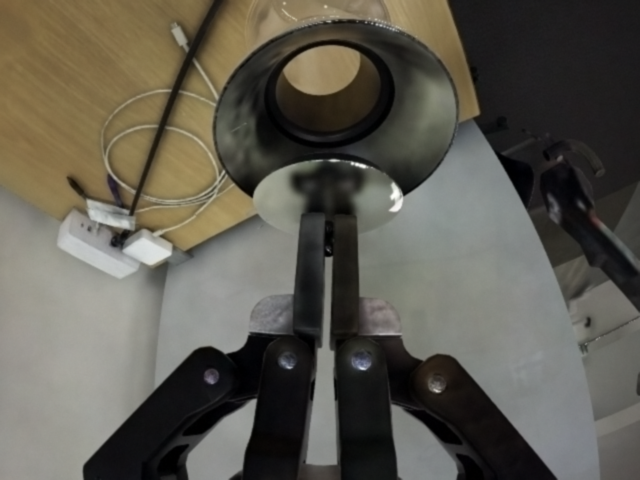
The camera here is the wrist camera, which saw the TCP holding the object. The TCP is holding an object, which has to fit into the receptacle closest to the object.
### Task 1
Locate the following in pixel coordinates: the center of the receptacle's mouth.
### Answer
(342, 140)

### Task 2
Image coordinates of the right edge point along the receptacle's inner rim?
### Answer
(455, 127)

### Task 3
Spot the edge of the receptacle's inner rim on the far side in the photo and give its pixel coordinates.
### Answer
(351, 212)

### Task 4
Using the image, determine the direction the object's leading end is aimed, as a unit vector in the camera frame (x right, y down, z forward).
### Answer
[0.01, -0.91, 0.41]

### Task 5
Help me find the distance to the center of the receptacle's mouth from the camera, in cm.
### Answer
10.2 cm

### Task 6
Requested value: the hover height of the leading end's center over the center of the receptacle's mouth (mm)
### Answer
5.8 mm

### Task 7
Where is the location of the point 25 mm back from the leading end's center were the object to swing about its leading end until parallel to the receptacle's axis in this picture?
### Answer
(335, 250)

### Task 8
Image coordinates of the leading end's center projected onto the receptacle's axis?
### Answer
(344, 152)

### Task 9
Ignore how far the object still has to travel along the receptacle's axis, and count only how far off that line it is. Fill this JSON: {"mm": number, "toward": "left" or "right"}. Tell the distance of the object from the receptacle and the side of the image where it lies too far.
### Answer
{"mm": 7.4, "toward": "left"}

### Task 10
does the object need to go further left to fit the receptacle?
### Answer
no

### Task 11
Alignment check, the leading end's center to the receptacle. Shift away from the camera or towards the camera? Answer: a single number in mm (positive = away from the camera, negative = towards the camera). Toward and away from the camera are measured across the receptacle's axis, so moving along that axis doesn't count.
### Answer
-16.2

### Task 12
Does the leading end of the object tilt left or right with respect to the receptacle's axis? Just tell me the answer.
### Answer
right

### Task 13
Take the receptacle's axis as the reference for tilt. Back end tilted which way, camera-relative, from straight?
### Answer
Away from the camera.

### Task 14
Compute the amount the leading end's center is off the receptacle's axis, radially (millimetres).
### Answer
17.8 mm
